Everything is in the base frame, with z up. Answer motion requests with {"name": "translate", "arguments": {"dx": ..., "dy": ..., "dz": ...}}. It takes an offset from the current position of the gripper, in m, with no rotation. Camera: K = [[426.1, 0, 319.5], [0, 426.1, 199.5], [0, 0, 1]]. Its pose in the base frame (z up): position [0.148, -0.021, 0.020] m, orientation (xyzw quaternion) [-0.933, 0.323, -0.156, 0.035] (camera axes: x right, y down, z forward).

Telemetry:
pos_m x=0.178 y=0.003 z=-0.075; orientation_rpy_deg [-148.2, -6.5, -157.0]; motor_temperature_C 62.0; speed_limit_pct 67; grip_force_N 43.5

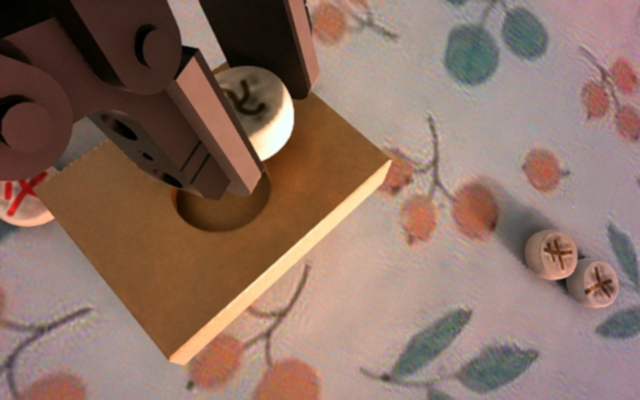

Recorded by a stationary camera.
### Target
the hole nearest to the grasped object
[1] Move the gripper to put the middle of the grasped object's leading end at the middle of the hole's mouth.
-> {"name": "translate", "arguments": {"dx": -0.012, "dy": -0.006, "dz": -0.014}}
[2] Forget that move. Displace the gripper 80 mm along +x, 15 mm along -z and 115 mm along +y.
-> {"name": "translate", "arguments": {"dx": 0.080, "dy": 0.115, "dz": -0.015}}
